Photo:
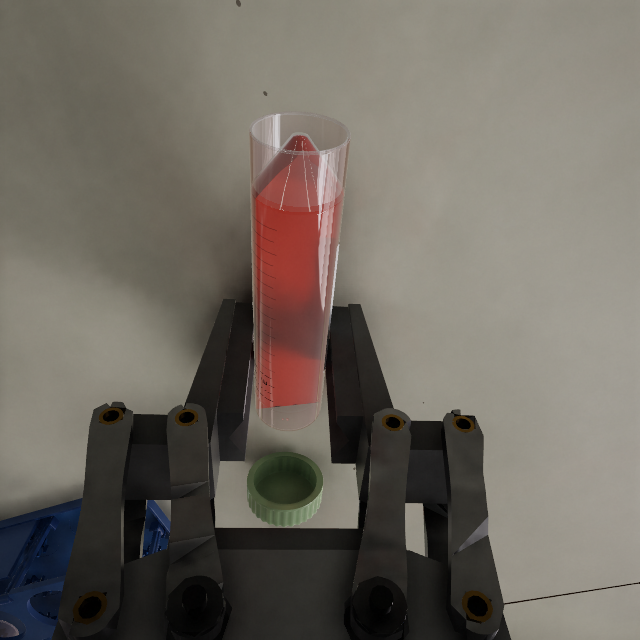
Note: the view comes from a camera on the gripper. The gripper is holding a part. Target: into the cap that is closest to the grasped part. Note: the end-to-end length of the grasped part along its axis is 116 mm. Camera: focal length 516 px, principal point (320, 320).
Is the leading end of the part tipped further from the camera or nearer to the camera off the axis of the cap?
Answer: further
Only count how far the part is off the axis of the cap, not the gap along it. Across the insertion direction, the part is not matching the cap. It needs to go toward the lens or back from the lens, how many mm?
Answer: Toward the lens, 4 mm.
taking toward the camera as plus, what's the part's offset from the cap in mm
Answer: -4 mm
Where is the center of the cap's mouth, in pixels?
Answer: (285, 479)
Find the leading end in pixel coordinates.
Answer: (288, 404)
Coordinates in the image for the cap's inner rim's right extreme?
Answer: (316, 480)
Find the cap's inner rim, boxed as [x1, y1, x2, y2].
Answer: [253, 456, 316, 504]
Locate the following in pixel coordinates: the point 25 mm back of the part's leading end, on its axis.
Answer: (290, 363)
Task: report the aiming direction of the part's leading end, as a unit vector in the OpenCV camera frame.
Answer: [-0.07, 0.73, 0.67]
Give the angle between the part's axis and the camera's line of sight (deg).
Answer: 38
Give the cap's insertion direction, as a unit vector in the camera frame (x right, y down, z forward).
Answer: [-0.07, 0.86, 0.50]
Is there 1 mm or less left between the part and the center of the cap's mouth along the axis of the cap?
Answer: no
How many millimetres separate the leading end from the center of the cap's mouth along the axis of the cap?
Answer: 40 mm
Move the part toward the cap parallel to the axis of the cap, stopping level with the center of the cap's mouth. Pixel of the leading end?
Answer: (285, 472)
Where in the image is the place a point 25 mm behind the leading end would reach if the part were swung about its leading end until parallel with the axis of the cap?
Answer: (290, 354)
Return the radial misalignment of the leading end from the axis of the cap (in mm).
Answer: 4
